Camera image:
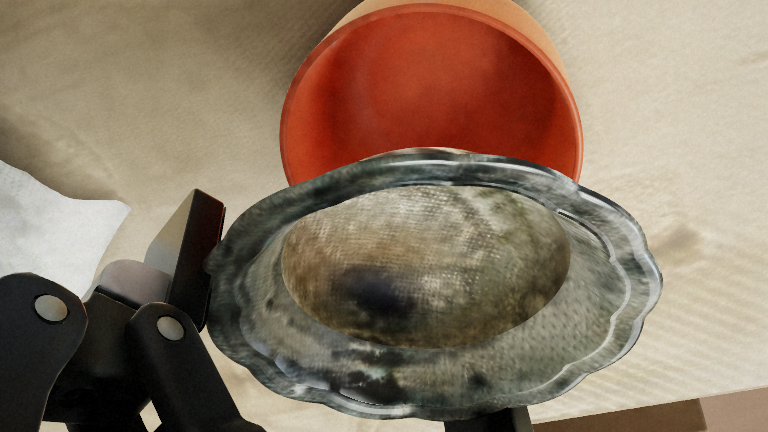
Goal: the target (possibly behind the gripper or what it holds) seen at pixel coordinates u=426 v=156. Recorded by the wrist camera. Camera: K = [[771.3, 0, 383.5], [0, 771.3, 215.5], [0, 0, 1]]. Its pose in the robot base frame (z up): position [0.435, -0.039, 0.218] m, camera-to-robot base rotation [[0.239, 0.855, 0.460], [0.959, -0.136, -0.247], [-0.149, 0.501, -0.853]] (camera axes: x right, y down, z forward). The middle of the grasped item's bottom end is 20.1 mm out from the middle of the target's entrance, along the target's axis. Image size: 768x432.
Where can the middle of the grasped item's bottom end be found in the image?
(423, 211)
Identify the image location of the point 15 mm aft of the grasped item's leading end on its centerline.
(426, 264)
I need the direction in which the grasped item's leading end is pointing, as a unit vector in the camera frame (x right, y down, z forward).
[0.00, -0.74, 0.67]
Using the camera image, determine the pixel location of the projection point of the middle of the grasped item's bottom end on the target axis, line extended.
(417, 195)
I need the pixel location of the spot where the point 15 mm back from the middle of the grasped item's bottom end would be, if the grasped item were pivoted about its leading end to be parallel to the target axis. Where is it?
(416, 247)
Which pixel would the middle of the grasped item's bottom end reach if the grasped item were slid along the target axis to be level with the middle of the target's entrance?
(432, 171)
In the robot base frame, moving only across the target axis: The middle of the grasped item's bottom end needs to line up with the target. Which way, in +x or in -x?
-x
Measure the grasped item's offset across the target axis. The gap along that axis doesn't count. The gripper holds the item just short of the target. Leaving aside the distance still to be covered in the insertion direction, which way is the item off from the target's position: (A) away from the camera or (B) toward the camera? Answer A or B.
A
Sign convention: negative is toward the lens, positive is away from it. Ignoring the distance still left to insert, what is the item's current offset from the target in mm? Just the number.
3.8
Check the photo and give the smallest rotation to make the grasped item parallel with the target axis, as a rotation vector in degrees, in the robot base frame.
[4, -19, 0]
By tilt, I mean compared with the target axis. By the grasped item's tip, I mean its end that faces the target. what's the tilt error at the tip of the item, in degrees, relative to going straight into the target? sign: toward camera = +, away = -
+16.3°
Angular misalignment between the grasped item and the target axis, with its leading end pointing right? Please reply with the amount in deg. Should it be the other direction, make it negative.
-11.0
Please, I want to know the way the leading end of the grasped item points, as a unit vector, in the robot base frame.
[-0.33, -0.07, -0.94]
